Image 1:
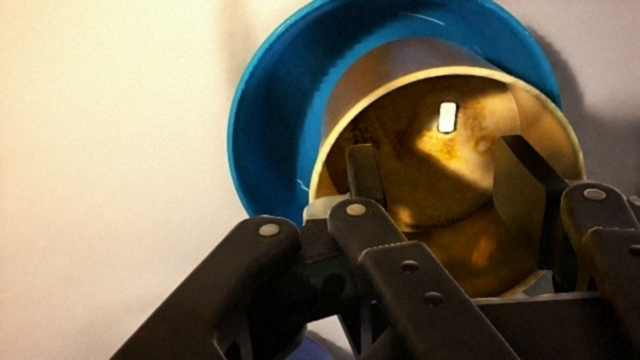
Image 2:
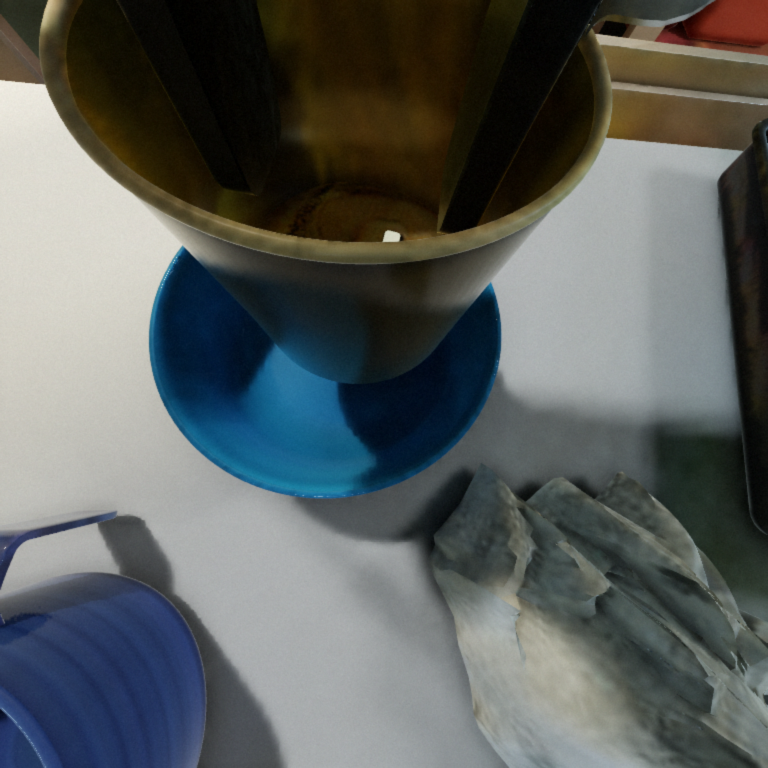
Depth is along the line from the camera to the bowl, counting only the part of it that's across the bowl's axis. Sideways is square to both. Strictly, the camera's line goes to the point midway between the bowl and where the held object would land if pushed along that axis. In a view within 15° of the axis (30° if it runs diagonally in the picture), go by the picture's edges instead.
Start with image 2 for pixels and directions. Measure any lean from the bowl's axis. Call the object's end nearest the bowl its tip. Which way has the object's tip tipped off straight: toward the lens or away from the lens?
Toward the lens, by 2°.
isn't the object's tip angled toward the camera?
yes
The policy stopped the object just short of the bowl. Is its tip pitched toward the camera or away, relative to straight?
Its tip is pitched toward the camera.
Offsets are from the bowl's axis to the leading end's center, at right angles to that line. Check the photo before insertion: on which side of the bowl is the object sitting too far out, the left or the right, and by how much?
The right, 9.0 mm
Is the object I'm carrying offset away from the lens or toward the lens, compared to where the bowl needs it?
It's offset away from the lens.
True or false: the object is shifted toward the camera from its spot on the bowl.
False
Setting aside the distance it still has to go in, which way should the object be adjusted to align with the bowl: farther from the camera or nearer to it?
Nearer
